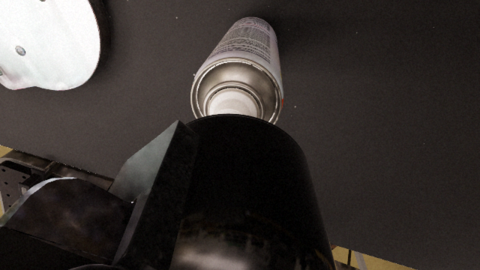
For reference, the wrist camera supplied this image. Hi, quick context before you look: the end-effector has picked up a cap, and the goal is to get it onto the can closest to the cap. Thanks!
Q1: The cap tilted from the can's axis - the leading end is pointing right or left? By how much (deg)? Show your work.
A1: Leading end at x=231, y=181
30 mm back along its center line: x=223, y=265
If it were straight, that would be at x=216, y=265
The difference has a component of 6.8 px right
At about 4.07 px/mm, that's 6.8 / 4.07 = 1.7 mm
Its tail end leans asin(1.7 / 30) = 3° that way, so its leading end points left
=> left, 3 degrees
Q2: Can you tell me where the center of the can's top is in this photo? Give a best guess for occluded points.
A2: x=229, y=126
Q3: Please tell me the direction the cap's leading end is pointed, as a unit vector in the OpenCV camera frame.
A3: [0.04, -0.54, 0.84]
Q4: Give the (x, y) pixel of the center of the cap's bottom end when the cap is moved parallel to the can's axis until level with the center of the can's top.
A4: x=241, y=128
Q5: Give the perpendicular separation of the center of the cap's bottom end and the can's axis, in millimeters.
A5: 5.5 mm
